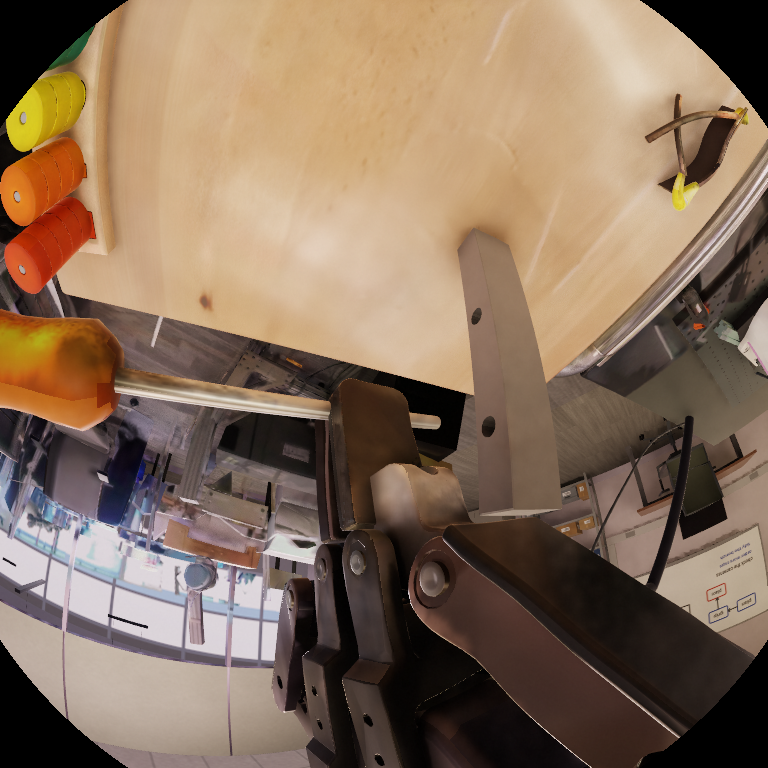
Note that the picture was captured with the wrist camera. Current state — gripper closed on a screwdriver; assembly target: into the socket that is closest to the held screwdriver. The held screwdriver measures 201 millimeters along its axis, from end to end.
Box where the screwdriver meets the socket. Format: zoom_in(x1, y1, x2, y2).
zoom_in(380, 360, 530, 510)
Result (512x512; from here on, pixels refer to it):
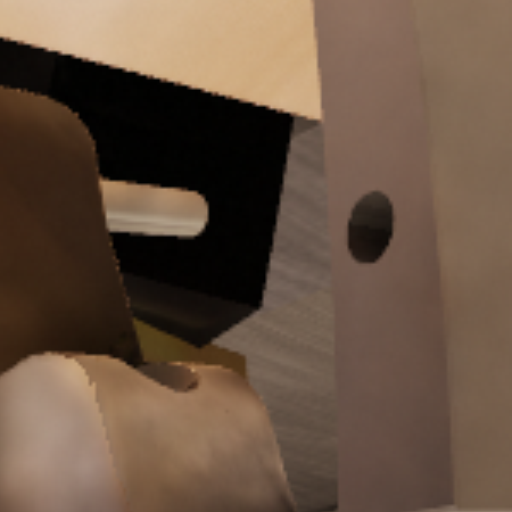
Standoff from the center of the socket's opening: 22 mm
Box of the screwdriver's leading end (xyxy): [178, 191, 210, 237]
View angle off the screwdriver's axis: 45 degrees
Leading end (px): (194, 214)

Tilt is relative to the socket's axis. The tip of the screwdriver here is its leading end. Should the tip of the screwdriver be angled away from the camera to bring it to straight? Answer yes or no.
no

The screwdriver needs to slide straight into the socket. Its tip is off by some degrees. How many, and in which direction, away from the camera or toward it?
18 degrees, away from the camera.
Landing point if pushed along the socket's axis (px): (375, 248)

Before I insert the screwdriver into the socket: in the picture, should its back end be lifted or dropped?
Lifted

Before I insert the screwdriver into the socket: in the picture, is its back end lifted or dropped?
Dropped

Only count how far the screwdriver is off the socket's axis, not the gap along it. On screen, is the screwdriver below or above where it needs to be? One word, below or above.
below

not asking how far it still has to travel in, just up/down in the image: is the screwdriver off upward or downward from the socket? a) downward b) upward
a
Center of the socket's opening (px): (369, 227)

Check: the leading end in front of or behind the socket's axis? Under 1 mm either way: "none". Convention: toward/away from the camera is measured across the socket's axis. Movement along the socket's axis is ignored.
In front
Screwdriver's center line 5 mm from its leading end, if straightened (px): (148, 205)
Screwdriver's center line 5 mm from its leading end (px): (157, 211)
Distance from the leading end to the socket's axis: 3 mm
